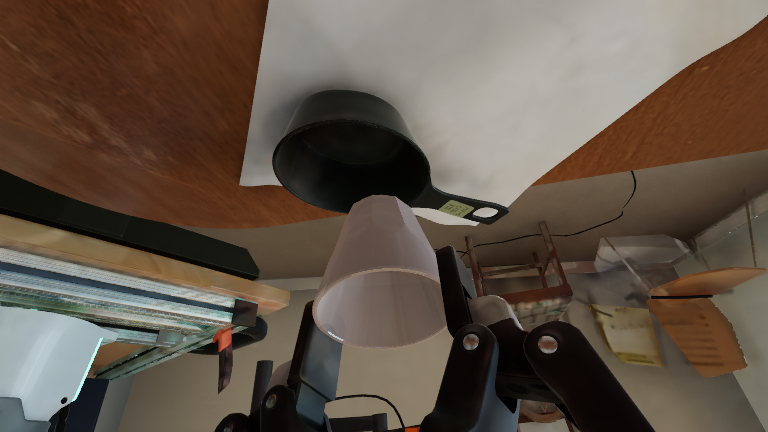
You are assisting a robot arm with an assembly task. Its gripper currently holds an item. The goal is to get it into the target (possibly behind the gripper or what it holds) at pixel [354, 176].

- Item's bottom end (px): (379, 219)
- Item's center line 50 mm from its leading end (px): (384, 299)
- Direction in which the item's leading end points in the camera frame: [-0.05, -0.66, 0.75]
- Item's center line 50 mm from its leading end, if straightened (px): (384, 313)
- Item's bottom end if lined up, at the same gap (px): (354, 221)
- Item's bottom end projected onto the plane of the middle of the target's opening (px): (377, 174)
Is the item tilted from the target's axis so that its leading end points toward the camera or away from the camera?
Away
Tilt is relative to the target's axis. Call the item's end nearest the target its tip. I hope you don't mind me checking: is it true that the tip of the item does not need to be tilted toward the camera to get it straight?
No
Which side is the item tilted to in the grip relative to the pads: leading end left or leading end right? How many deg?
Left, 1 degree
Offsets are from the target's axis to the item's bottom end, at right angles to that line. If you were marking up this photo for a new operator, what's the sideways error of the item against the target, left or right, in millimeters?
Right, 13.4 mm
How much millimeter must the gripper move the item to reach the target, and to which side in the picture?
13.4 mm to the left
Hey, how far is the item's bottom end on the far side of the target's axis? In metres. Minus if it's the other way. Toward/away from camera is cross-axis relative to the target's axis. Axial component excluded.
-0.0014
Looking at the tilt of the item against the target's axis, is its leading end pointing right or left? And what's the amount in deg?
0 degrees
